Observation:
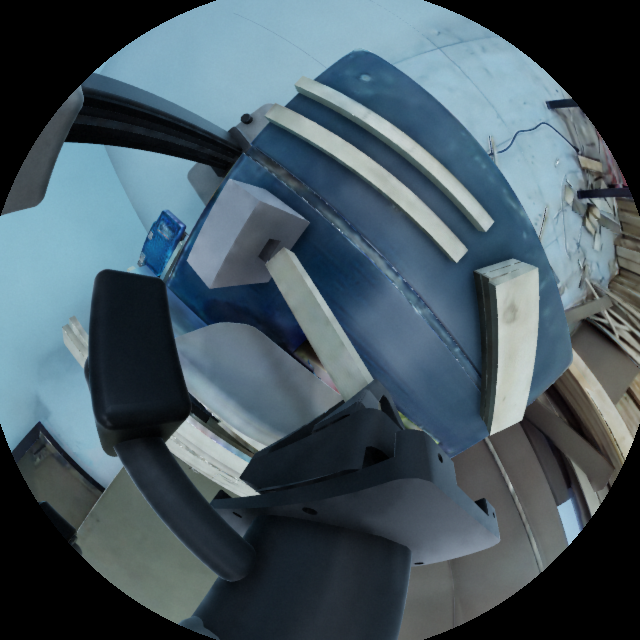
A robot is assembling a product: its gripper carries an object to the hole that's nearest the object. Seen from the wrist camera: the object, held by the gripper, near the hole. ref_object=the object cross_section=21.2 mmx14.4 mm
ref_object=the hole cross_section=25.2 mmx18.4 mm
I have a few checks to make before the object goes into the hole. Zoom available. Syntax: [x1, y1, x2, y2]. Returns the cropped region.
[210, 220, 380, 390]
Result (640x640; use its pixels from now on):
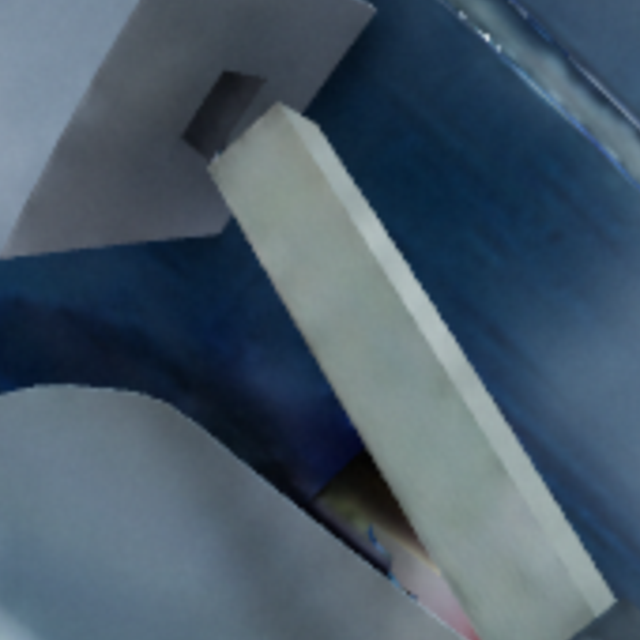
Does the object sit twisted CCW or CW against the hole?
It sits twisted 7° CW.
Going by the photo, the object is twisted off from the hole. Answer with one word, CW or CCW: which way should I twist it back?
CCW
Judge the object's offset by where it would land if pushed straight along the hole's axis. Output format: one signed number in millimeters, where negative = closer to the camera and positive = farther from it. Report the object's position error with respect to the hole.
-4.6
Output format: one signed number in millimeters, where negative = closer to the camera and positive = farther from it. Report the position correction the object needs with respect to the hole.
4.6
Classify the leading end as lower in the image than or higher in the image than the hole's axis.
Higher
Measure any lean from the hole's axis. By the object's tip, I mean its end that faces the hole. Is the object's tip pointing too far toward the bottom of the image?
No
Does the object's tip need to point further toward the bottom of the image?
Yes
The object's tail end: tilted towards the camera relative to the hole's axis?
Yes
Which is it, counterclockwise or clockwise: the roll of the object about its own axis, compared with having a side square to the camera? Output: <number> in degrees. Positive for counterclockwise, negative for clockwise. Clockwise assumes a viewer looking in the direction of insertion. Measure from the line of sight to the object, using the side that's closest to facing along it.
+21
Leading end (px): [261, 144]
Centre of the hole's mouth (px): [216, 119]
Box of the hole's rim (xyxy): [164, 69, 267, 163]
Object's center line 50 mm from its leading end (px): [369, 323]
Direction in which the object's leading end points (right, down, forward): [-0.49, -0.80, 0.35]
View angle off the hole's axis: 61°
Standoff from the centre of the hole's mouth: 15.2 mm
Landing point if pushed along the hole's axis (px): [216, 104]
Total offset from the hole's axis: 5.3 mm
